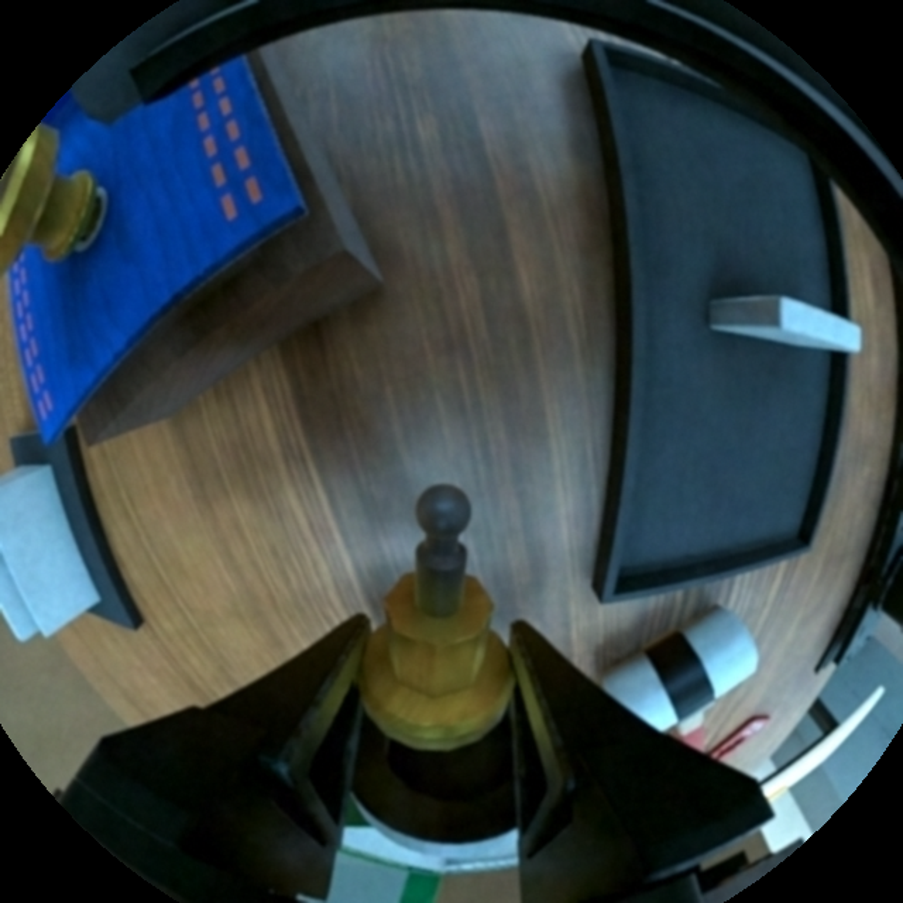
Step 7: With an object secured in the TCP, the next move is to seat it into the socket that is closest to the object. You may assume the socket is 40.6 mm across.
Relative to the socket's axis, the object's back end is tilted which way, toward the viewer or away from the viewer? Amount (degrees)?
9° toward

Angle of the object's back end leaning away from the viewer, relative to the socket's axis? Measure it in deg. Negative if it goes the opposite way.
-9

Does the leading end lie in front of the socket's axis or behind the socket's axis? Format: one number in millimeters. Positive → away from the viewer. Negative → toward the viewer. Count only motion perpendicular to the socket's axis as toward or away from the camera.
3.8

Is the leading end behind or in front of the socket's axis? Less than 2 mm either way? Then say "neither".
Behind

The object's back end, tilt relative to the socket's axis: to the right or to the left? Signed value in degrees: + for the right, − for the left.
1

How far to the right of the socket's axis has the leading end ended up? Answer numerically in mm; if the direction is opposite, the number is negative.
-5.9

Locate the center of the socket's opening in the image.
(453, 742)

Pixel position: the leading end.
(435, 683)

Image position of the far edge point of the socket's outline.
(455, 691)

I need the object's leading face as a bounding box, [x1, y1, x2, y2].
[361, 628, 509, 749]

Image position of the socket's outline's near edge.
(450, 801)

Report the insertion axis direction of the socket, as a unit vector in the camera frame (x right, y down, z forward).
[-0.04, 0.96, 0.28]

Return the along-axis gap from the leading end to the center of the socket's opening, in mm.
26.8

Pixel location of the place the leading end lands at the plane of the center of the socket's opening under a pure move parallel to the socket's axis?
(434, 731)

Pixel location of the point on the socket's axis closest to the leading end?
(457, 696)

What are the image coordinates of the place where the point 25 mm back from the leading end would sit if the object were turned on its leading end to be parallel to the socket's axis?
(437, 616)
